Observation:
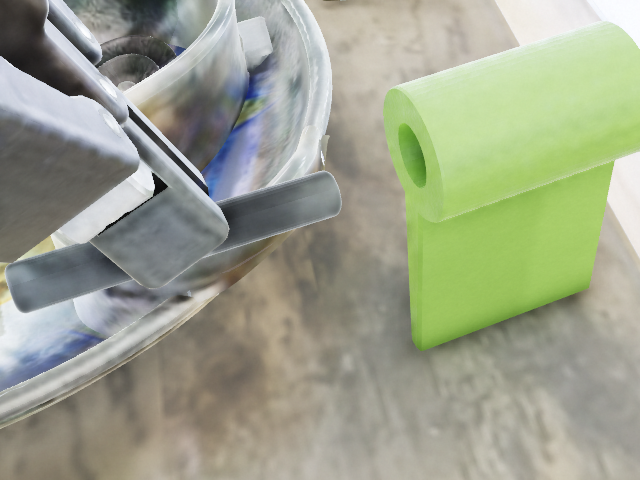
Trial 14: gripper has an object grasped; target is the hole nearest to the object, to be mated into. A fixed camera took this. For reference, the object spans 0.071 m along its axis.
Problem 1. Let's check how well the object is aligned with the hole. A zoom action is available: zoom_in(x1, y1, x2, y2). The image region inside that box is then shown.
zoom_in(220, 40, 530, 350)
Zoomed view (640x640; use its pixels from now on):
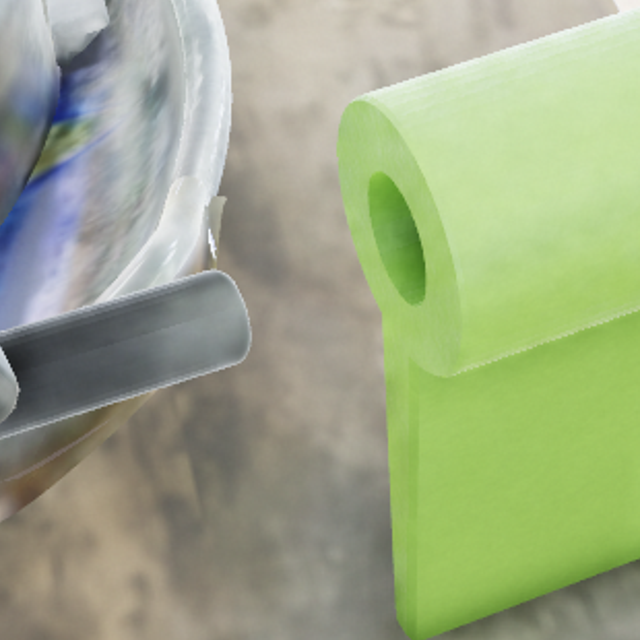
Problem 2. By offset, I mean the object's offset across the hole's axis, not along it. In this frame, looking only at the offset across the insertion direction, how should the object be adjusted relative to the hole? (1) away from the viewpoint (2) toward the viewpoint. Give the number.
2
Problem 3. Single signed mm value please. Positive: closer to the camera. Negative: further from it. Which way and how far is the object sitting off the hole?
-1.9
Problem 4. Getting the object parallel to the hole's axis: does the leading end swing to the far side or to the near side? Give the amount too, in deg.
2° to the near side
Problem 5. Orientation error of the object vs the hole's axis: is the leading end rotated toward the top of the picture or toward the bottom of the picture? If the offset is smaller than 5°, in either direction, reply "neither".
neither
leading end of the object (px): (238, 312)
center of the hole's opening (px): (396, 239)
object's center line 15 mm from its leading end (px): (105, 353)
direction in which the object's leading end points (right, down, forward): [0.93, -0.29, 0.23]
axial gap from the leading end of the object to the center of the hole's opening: 18.6 mm
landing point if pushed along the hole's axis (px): (397, 258)
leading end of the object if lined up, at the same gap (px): (236, 293)
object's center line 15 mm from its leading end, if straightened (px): (106, 357)
